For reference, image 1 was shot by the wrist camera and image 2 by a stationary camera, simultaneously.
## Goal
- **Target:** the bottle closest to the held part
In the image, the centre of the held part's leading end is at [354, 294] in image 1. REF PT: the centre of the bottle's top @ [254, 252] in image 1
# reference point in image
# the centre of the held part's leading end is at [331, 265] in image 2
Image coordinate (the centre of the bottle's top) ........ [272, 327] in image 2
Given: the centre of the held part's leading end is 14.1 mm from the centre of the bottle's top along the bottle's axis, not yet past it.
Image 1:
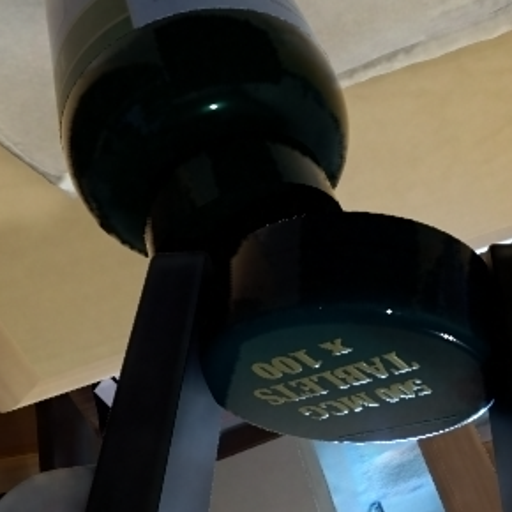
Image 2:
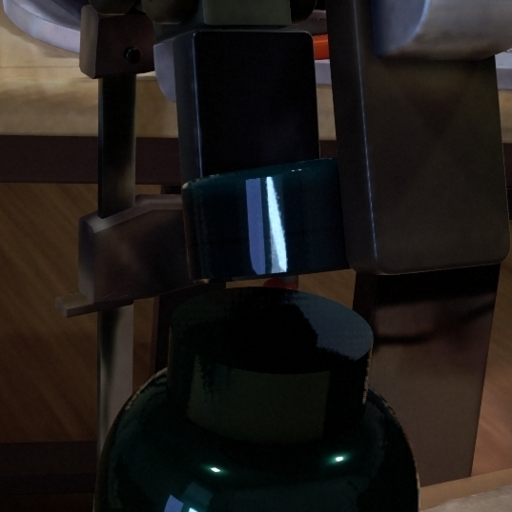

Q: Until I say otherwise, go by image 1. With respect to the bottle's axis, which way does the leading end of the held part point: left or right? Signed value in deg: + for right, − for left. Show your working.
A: Leading end at [354, 294]
10 mm back along its center line: [351, 360]
If it were straight, that would be at [381, 355]
The difference has a component of 29.8 px left
At about 7.57 px/mm, that's 29.8 / 7.57 = 3.9 mm
Its tail end leans asin(3.9 / 10) = 23° that way, so its leading end points right
Answer: 23
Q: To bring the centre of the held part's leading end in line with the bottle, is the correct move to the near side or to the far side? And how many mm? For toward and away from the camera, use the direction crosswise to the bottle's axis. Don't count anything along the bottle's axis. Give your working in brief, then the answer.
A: Image 1: leading end at [354, 294], bottle at [254, 252]
Image 2: leading end at [331, 265], bottle at [272, 327]
Let g be the gap along the axis, d the offset away from image 1's camera, and s the offset to the right in image 1
s ≈ 11.3 mm
In image 1 it looks 10.6 mm out along the axis: 0.81 g + 0.58 d - 0.04 s = 10.6
In image 2 it looks 9.3 mm out along the axis: 0.91 g - 0.26 d - 0.33 s = 9.3
Solving: g = 14.1 mm, d = -0.7 mm
Answer: Far side, 0.7 mm
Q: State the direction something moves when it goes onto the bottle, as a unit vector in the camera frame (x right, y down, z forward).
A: [-0.37, -0.67, 0.64]
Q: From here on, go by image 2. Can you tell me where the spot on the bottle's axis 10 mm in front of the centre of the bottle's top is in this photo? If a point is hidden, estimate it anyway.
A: [277, 265]
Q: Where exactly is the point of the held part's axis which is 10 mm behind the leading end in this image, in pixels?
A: [322, 194]
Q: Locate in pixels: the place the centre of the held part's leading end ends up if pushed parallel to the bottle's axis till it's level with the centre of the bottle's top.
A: [322, 356]
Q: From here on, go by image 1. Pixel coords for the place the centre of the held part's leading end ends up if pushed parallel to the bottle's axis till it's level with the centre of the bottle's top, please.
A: [320, 222]
